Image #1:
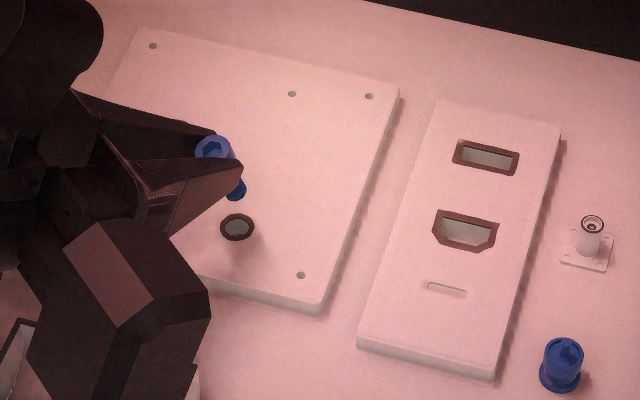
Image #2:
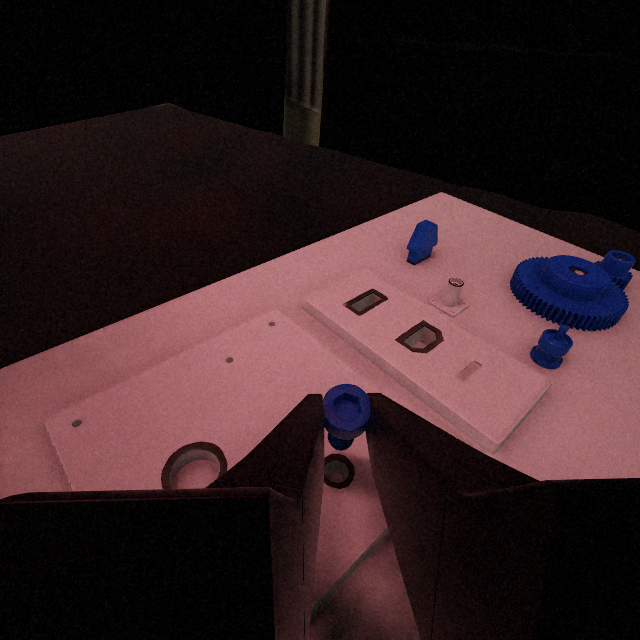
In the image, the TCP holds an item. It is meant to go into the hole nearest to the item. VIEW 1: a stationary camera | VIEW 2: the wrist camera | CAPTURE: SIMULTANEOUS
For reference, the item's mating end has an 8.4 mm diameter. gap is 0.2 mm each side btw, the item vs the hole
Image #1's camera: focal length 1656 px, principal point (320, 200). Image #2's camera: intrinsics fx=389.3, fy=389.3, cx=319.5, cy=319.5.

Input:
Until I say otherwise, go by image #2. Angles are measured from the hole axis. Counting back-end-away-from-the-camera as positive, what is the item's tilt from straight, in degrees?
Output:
-16.8 degrees
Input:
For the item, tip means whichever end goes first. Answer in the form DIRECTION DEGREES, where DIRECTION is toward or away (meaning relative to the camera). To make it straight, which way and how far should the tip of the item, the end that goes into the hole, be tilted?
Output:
toward 16.8
